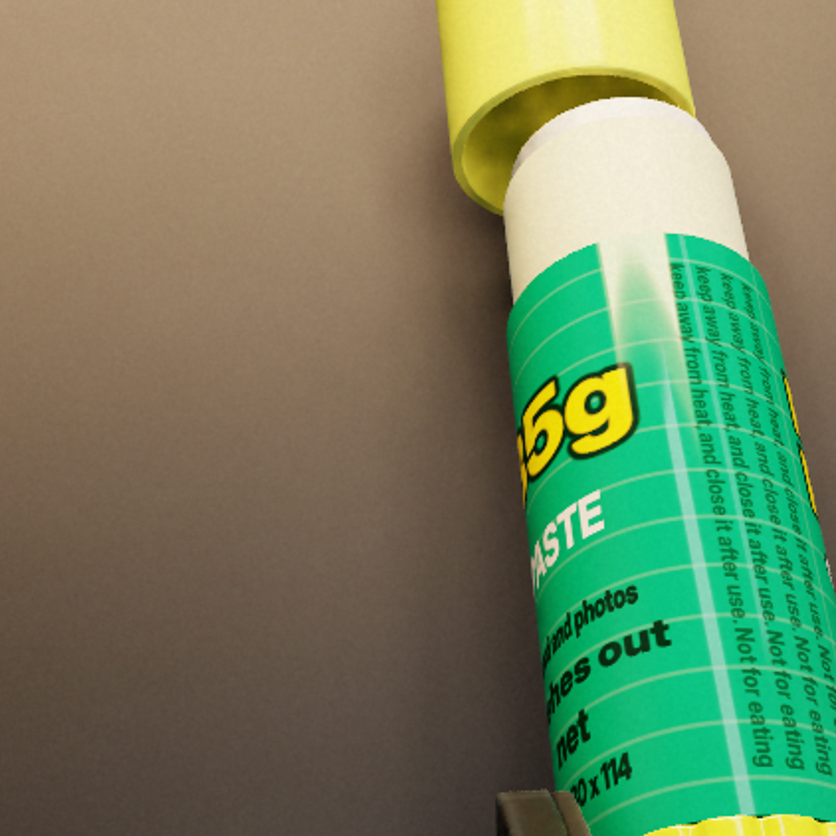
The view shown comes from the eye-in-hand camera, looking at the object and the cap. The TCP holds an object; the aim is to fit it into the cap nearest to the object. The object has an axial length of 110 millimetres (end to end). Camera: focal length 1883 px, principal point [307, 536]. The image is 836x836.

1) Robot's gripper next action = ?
Tilt the object's tail end 9° to the far side, pivoting on its leading end. Move the object 4.1 mm left and 1.8 mm to the far side. Then slide it straight in.

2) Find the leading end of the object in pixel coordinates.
[612, 173]

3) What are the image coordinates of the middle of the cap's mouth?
[574, 150]

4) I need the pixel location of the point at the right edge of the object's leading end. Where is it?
[716, 154]

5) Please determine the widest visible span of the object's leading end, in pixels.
209 px

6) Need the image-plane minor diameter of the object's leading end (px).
148 px

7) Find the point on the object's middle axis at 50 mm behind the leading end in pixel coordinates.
[666, 505]

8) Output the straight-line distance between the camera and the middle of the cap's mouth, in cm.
23.9 cm

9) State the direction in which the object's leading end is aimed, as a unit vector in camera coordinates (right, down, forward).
[-0.02, -0.81, 0.58]

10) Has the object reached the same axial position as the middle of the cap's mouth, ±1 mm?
no

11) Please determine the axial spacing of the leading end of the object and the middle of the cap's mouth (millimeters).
5.8 mm

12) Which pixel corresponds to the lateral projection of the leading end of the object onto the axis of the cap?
[579, 188]

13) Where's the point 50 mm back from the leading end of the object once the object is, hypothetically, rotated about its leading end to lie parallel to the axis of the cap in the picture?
[670, 541]

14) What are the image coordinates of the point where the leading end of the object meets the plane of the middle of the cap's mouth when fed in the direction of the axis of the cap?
[606, 135]

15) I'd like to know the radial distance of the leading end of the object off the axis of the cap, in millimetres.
4.5 mm
